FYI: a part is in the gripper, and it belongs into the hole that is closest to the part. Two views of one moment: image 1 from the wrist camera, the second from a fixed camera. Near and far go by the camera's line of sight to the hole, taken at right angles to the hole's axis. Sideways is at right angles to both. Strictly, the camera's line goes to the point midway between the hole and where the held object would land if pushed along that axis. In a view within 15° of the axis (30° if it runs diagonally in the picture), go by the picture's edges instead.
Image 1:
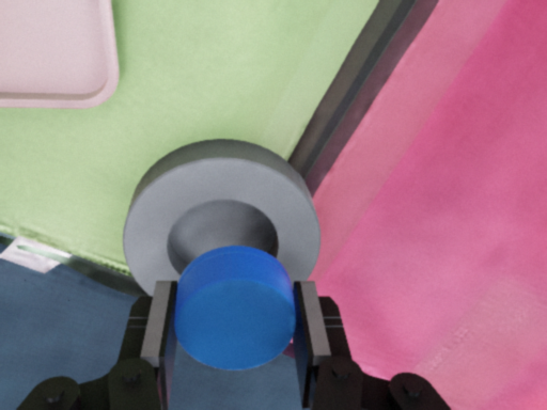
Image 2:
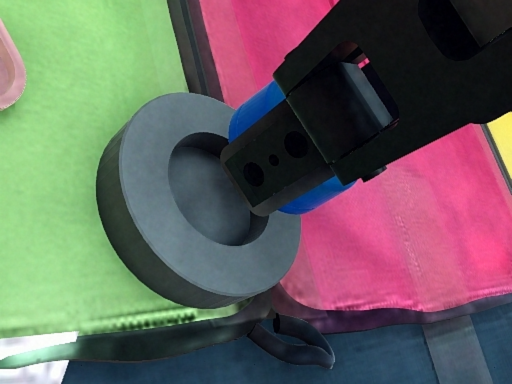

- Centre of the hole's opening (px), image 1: (223, 247)
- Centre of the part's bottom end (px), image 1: (235, 291)
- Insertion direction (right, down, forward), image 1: [-0.08, -0.51, 0.86]
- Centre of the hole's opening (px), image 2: (222, 187)
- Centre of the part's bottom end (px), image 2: (277, 157)
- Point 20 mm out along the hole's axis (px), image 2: (258, 162)
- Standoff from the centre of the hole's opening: 24 mm
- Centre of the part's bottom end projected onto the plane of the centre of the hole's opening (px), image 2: (232, 188)
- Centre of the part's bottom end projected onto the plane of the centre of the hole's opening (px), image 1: (233, 251)
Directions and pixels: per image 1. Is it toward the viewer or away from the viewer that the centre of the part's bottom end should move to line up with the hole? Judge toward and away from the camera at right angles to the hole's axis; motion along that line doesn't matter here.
Toward
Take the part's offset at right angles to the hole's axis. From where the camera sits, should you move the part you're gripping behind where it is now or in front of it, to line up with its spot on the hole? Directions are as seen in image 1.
In front
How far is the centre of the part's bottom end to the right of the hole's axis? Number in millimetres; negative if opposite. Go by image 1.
+4
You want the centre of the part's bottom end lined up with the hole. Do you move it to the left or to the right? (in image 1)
Left
